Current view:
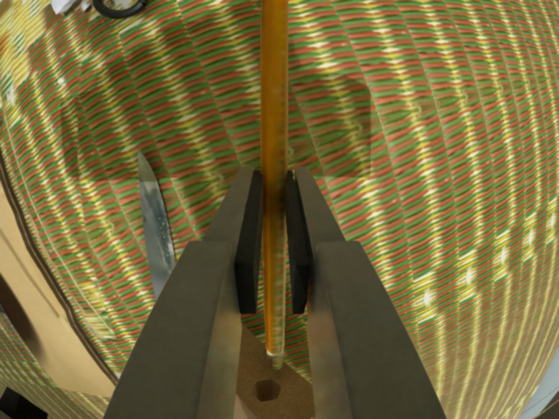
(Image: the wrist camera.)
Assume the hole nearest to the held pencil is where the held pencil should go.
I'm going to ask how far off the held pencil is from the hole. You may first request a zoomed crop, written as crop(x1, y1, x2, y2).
crop(210, 299, 330, 419)
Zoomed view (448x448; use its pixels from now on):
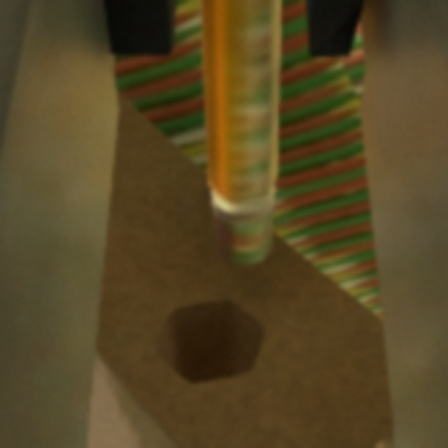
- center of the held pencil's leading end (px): (243, 248)
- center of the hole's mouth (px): (210, 340)
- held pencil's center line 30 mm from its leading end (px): (242, 81)
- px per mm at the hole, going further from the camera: 6.4
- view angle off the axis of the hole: 35.3°
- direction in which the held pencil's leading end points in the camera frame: [0.00, 0.94, 0.34]

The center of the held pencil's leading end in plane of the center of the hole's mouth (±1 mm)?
no
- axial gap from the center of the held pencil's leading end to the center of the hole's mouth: 6 mm
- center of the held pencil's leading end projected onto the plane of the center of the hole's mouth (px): (244, 278)
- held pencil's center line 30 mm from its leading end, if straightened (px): (239, 68)

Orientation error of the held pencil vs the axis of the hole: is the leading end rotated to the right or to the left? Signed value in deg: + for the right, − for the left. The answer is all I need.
-0.3

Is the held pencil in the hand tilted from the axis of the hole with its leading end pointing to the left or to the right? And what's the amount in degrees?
left, 0.3°

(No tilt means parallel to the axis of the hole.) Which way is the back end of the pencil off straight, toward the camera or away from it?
Toward the camera, by 4.0°.

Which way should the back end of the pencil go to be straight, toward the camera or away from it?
Away from the camera, by 4.0°.

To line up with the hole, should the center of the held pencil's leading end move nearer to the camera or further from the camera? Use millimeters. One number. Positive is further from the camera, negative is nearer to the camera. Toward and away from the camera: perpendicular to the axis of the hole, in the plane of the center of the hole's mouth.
-10

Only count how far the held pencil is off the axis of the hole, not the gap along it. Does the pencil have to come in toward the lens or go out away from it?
in
